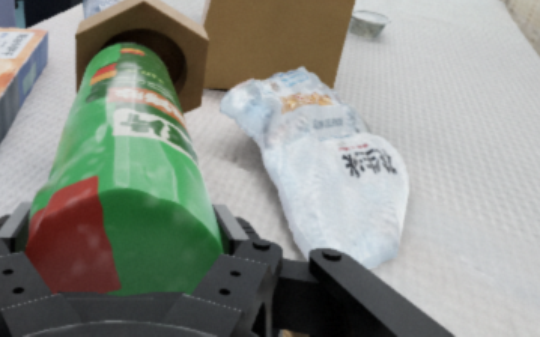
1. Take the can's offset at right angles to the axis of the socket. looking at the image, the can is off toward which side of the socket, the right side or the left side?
the left side
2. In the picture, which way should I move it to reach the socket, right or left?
right
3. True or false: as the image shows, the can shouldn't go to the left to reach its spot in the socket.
True
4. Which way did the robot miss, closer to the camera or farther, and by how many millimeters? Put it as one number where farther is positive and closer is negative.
+7.0 mm
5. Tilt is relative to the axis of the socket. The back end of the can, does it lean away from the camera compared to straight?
No
